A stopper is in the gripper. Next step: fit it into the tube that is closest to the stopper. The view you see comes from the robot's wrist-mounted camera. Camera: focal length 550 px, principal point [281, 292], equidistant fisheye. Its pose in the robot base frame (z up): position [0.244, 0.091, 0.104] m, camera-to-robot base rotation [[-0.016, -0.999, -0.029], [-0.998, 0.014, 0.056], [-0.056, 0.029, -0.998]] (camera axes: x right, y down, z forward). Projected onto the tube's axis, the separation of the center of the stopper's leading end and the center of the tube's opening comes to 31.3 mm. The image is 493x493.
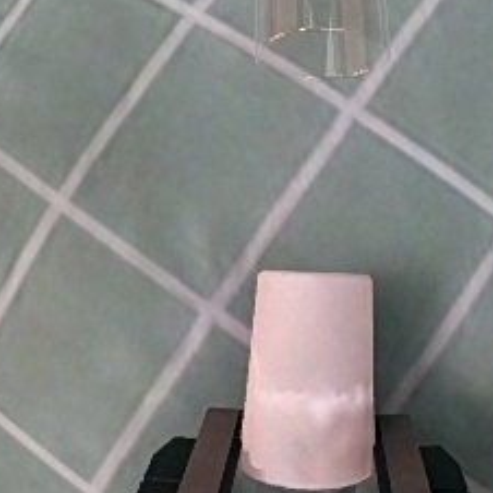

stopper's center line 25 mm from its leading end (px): [307, 446]
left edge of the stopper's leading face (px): [258, 270]
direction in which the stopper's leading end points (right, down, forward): [0.04, -1.00, -0.02]
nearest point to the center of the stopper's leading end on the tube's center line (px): [328, 272]

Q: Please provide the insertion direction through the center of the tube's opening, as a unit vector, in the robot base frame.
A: [1.00, 0.00, 0.00]
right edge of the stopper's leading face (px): [372, 275]
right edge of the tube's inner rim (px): [384, 58]

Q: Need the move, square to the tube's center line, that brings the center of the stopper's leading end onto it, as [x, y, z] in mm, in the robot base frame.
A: [0.0, -1.8, 0.3]

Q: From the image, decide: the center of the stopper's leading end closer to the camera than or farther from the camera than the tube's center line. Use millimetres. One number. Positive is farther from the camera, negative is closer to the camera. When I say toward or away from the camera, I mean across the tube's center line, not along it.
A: 0

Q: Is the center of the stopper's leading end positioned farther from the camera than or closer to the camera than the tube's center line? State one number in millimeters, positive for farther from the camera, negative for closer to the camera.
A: 0

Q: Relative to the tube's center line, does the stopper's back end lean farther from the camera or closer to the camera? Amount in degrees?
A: closer, 1 degree
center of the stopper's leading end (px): [315, 273]

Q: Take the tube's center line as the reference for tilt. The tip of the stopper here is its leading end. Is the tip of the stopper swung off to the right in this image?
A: Yes.

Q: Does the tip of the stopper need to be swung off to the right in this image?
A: No.

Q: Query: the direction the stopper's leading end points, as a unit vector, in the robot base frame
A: [1.00, -0.05, -0.01]
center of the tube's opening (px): [322, 59]

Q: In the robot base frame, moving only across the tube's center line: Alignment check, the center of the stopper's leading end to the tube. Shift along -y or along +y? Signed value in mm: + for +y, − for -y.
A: -2
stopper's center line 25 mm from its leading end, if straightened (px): [316, 446]
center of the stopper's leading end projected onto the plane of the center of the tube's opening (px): [310, 60]
